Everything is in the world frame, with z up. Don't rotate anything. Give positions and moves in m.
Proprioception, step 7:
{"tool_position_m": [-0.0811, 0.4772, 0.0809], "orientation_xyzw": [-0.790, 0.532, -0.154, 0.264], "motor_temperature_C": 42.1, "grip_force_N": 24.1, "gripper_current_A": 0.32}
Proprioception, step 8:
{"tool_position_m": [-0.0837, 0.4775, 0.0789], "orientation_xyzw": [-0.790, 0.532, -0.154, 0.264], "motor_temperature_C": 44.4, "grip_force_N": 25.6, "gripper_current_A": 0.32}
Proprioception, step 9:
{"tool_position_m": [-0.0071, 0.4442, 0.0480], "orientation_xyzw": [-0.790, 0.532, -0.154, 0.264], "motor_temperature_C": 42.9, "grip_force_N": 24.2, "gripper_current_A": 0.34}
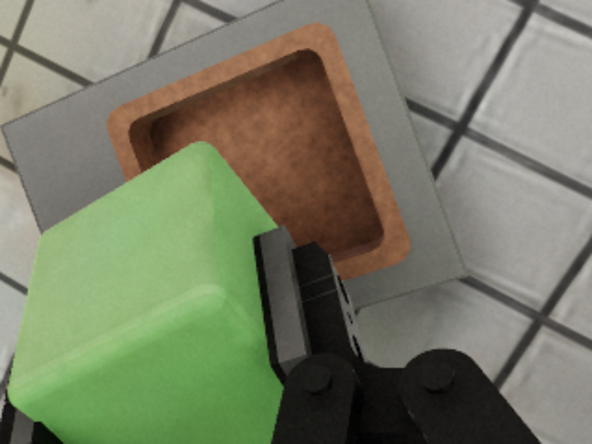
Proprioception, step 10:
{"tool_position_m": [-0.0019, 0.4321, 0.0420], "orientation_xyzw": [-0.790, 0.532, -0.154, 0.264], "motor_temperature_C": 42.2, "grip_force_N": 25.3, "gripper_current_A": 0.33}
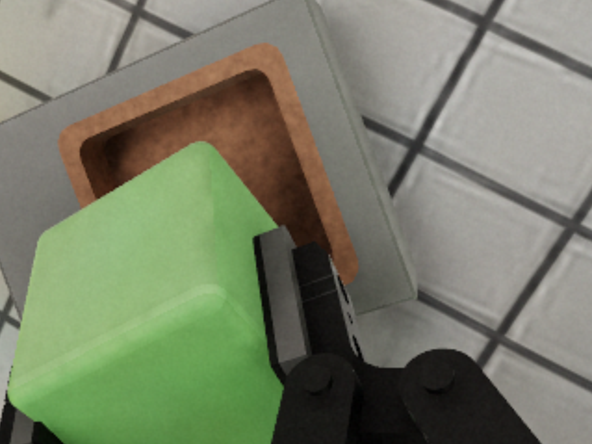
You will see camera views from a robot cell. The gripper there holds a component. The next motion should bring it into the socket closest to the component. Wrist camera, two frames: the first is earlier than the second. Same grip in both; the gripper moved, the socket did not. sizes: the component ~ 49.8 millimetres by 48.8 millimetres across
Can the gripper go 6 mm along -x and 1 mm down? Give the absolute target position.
[-0.0079, 0.4321, 0.0410]
